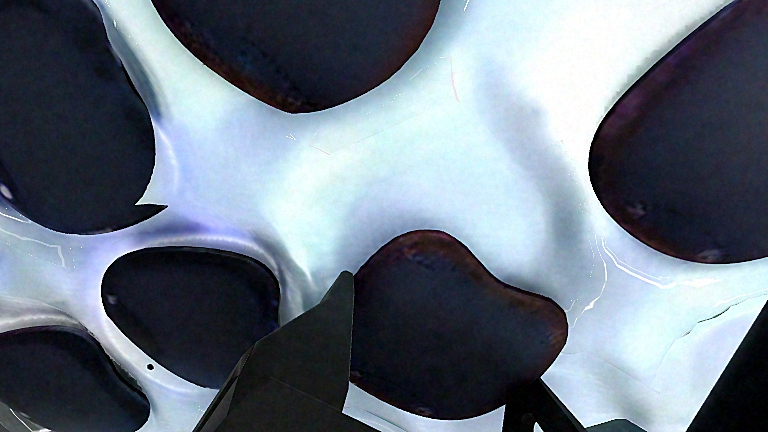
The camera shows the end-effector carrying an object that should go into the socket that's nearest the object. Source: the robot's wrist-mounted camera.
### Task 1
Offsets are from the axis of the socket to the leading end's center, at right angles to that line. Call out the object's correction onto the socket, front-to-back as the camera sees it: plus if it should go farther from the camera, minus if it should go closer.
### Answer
-26.2 mm
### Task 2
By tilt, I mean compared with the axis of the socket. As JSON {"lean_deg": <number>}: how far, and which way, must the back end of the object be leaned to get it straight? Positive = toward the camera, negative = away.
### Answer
{"lean_deg": -2}
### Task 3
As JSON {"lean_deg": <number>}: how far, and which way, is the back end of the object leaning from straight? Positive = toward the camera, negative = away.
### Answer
{"lean_deg": 2}
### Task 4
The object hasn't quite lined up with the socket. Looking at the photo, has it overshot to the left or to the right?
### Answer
It has overshot to the left.
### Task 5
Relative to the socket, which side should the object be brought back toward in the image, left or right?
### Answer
Right
